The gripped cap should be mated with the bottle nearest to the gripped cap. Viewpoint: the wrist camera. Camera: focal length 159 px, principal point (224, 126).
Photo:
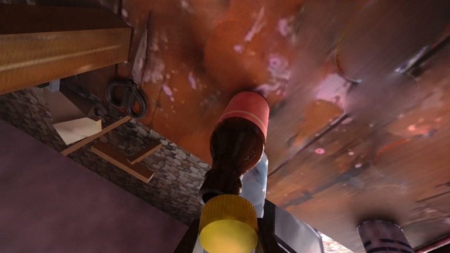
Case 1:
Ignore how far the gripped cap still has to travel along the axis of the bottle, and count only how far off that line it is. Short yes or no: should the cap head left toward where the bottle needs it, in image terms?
Yes
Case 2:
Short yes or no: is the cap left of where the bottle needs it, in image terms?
No
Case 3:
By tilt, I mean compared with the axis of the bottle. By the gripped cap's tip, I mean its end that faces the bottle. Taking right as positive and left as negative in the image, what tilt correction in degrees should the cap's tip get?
12°
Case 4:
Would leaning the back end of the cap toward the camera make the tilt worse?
Yes
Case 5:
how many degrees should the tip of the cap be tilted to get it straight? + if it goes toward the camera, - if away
+14°
